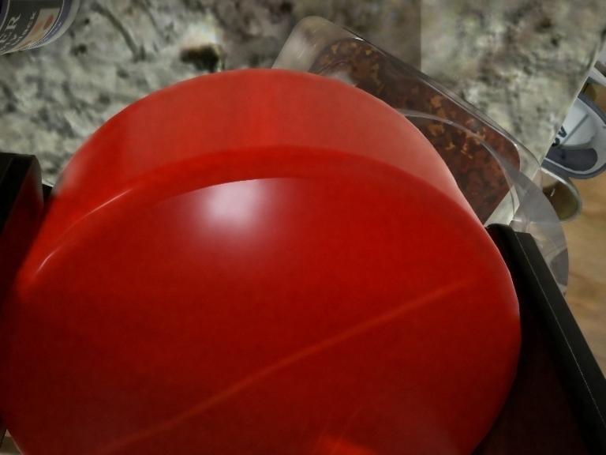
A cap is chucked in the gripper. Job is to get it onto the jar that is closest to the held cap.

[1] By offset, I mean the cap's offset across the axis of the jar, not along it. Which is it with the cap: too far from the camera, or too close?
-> Too close to the camera, 20 mm.

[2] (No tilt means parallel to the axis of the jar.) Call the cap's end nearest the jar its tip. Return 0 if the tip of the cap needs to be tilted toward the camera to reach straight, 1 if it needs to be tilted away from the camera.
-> 1

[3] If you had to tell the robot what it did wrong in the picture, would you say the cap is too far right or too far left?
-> I'd say it's too far left.

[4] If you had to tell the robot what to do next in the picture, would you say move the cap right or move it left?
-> I'd say move it right.

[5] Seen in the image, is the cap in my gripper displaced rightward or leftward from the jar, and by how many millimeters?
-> Leftward, 22 mm
